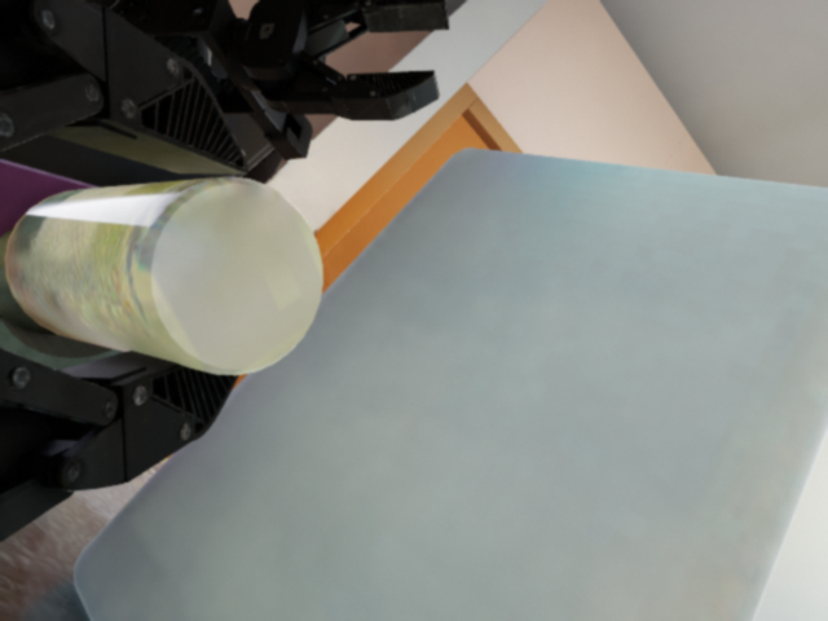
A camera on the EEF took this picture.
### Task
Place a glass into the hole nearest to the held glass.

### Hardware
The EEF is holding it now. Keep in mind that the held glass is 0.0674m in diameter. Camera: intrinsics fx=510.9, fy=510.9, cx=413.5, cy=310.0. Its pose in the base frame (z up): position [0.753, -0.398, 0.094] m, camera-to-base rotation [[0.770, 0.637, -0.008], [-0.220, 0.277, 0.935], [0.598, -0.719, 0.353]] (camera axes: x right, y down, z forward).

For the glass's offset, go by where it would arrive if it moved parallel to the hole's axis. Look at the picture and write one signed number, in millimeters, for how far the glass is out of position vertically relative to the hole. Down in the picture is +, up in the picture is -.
-20 mm

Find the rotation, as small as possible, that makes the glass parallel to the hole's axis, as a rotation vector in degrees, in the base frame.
[6, 6, 8]

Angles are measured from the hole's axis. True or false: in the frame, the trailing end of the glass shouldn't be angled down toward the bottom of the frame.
False

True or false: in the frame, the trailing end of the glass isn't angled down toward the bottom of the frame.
True

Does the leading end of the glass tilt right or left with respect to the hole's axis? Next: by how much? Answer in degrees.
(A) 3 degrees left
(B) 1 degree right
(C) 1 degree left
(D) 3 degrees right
A

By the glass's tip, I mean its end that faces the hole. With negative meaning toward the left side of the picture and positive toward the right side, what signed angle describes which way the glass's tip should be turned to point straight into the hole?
+3°

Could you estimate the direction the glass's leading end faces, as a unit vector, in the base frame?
[-0.62, 0.77, -0.14]
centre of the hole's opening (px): (84, 292)
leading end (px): (100, 266)
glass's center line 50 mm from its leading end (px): (141, 269)
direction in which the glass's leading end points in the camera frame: [-0.73, -0.08, 0.67]
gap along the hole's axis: 29 mm
